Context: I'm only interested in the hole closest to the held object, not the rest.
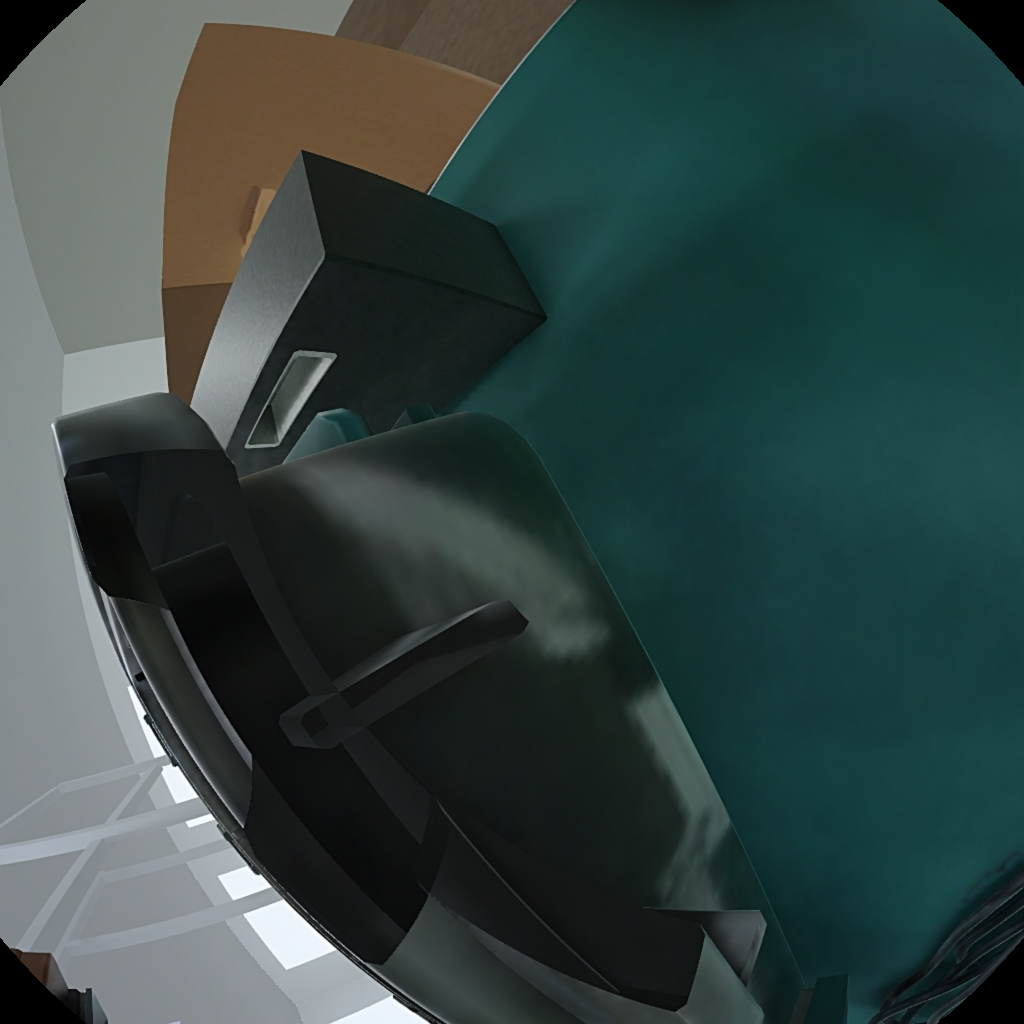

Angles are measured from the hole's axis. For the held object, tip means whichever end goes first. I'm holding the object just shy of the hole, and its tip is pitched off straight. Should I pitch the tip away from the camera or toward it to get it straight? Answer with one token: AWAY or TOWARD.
AWAY

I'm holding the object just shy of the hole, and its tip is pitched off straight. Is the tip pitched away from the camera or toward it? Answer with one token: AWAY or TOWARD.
TOWARD

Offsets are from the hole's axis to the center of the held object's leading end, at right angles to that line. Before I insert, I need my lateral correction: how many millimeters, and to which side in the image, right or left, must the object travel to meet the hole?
2 mm, left

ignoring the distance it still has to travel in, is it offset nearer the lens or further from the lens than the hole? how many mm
nearer the lens, 7 mm

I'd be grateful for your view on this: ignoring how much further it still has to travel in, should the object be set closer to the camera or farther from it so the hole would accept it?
farther

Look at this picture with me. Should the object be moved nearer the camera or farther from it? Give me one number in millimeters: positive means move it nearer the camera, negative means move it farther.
-7 mm

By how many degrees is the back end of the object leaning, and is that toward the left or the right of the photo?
10°, toward the right.

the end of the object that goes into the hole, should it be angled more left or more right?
right

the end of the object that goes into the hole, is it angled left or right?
left
